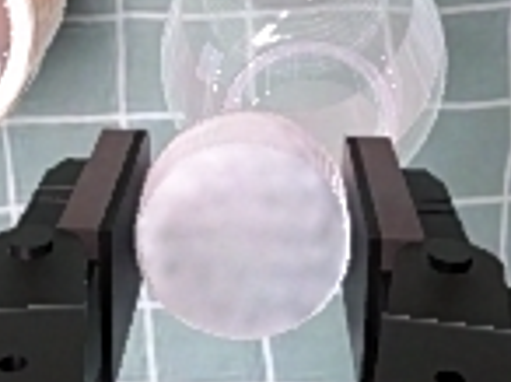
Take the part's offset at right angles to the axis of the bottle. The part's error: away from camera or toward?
Away from the camera.
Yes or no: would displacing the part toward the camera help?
Yes
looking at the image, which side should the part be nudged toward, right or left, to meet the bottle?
right
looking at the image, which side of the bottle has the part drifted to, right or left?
left
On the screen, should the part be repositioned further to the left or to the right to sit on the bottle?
It should be repositioned further to the right.
